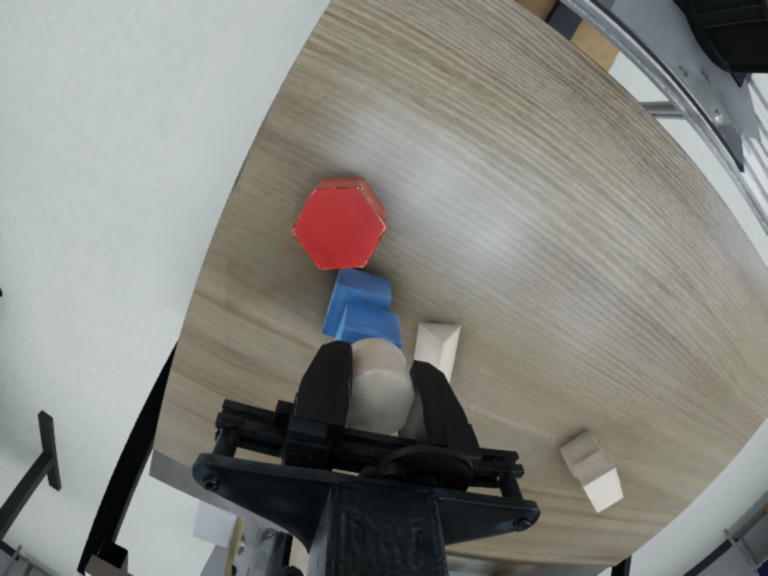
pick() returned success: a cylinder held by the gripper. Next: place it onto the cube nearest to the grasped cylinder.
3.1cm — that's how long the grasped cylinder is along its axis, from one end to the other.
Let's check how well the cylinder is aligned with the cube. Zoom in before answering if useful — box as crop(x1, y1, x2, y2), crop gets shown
crop(280, 280, 450, 450)
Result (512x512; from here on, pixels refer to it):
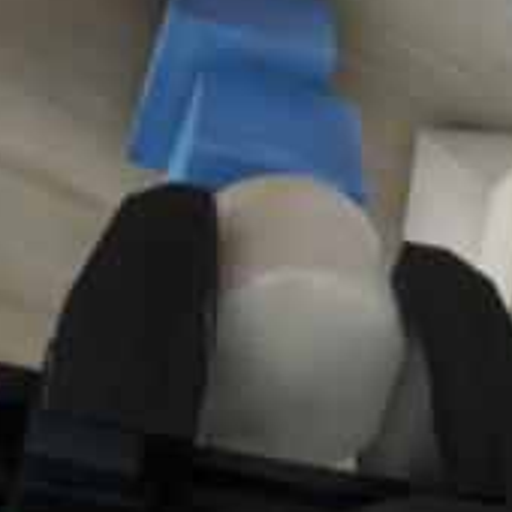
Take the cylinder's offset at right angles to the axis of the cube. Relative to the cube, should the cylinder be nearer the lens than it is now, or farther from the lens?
Farther
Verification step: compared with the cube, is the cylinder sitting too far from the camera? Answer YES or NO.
NO
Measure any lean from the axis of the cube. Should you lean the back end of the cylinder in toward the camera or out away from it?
away
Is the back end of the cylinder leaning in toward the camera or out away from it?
toward
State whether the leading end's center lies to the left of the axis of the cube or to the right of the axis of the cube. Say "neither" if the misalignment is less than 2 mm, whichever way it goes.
Right
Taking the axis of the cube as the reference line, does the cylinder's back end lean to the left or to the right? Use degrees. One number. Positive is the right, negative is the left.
3
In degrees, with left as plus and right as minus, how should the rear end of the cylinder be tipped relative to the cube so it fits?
+3°
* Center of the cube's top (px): (252, 246)
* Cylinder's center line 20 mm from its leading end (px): (286, 335)
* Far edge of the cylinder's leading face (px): (277, 351)
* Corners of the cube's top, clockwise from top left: (192, 140), (371, 192), (307, 340), (140, 294)
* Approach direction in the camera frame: [-0.03, -0.38, 0.93]
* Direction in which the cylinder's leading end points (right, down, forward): [-0.08, -0.26, 0.96]
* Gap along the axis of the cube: 8.2 mm
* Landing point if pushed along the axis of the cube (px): (279, 234)
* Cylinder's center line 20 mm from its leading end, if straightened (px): (279, 351)
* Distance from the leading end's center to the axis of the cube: 4.5 mm
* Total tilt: 8°
